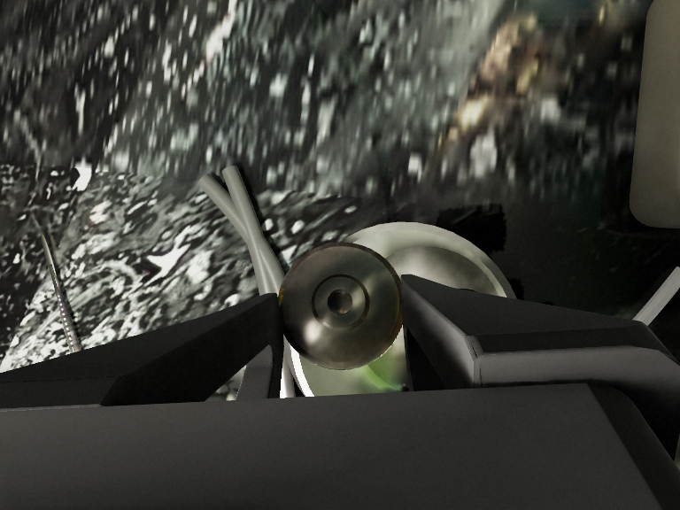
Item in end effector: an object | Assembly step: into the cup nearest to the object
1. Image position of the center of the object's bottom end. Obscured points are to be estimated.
(342, 306)
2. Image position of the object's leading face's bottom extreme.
(340, 370)
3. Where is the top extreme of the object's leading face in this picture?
(343, 246)
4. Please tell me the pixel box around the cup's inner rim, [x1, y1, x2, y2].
[297, 229, 517, 451]
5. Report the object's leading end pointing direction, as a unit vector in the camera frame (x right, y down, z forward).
[0.08, 0.26, 0.96]
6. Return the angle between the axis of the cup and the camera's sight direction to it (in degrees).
11°
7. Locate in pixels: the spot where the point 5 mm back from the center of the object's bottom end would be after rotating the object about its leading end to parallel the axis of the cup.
(336, 308)
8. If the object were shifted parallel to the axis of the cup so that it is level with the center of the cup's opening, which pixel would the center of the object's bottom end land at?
(349, 304)
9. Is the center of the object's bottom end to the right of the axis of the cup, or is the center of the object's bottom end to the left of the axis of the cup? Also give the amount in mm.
Left, 13.7 mm
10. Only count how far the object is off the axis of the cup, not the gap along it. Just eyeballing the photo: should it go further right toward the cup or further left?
It should go further right.
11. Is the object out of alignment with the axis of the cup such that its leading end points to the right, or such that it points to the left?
Left
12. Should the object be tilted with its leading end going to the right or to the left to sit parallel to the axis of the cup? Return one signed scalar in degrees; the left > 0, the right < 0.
-10
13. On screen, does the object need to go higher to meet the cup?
No
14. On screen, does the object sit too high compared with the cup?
Yes
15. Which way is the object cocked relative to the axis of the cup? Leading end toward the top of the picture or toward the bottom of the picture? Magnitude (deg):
Down, 14°
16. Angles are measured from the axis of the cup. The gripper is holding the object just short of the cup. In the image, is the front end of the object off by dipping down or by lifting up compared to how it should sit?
down
